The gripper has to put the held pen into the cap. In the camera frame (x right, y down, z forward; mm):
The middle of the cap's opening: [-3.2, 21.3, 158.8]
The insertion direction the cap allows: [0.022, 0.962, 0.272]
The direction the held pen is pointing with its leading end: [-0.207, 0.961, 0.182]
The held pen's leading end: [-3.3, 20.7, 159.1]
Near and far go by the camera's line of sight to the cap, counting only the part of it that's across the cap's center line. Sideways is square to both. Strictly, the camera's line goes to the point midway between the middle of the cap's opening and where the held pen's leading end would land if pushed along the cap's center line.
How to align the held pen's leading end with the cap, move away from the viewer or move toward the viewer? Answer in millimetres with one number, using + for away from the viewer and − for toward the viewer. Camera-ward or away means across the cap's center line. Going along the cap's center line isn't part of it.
-0.5
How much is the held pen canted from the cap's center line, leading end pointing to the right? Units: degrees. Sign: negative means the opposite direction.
-13
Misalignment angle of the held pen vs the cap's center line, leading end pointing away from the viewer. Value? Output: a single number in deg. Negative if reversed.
-5
